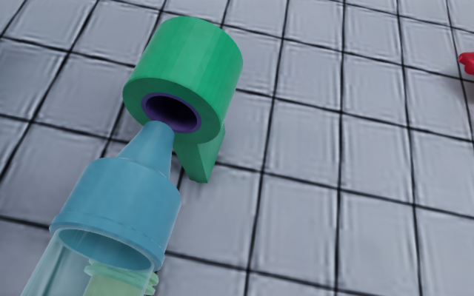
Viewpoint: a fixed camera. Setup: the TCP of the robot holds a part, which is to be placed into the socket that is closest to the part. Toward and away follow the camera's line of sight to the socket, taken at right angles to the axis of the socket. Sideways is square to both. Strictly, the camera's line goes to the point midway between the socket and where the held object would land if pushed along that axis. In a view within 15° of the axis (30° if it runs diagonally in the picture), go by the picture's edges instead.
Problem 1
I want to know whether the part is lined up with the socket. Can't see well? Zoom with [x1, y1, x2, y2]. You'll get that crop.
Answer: [70, 40, 300, 270]
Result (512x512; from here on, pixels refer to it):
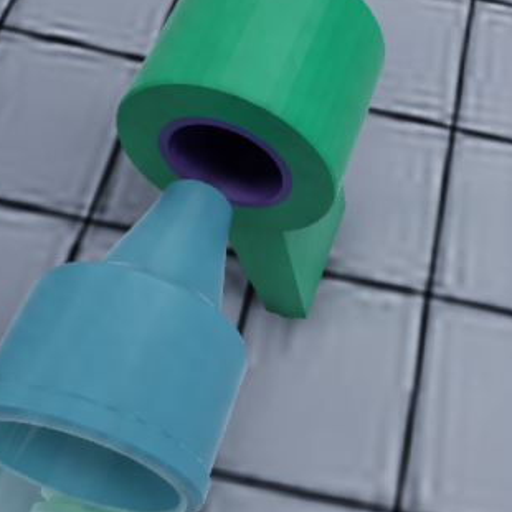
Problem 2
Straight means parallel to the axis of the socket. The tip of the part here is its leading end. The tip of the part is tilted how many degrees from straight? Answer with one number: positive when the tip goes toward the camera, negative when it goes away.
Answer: -3°
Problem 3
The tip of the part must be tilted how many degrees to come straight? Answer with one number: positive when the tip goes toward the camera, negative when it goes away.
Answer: +3°
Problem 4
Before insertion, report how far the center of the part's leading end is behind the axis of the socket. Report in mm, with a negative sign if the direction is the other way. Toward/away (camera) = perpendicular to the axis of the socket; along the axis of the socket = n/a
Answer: 4
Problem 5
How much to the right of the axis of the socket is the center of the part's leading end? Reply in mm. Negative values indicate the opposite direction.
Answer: -1
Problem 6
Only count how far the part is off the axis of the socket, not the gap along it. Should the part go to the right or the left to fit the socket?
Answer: It should go to the right.
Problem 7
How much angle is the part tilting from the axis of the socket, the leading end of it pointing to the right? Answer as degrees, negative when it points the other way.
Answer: -1
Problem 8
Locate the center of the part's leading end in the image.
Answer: (201, 198)
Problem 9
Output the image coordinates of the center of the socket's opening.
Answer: (225, 165)
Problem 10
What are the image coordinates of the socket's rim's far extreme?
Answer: (212, 192)
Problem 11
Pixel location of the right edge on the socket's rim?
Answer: (280, 190)
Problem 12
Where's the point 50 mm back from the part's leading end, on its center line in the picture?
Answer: (71, 484)
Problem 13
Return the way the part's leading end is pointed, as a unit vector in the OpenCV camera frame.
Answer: [0.23, -0.79, 0.57]
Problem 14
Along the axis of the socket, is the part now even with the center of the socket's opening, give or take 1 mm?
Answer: No
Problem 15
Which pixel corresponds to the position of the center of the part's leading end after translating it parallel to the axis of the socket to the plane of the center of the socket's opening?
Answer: (212, 172)
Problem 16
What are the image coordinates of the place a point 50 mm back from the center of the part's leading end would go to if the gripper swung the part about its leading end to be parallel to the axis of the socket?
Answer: (66, 488)
